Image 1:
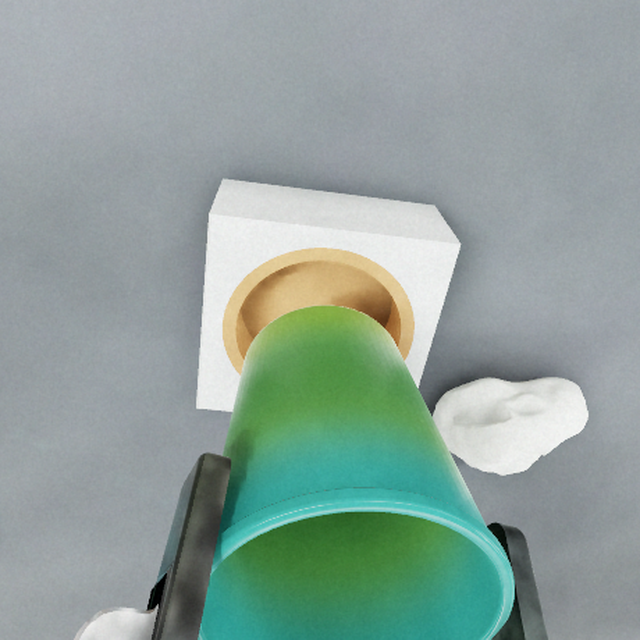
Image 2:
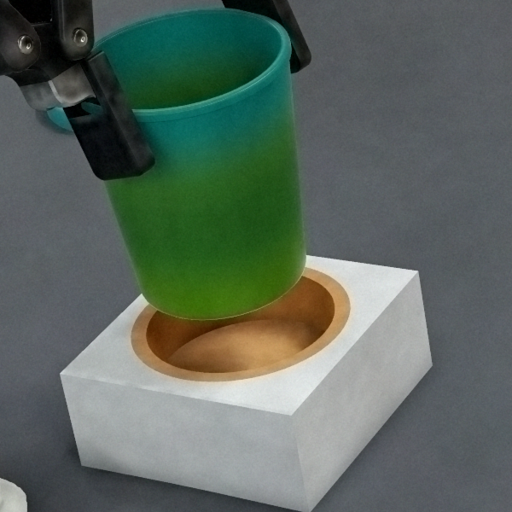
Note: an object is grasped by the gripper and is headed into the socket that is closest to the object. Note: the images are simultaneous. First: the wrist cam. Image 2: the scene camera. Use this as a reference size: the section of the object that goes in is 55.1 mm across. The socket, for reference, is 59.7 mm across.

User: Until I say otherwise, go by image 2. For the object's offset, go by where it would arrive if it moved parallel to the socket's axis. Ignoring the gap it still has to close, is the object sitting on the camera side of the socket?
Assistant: No

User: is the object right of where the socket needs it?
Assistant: no
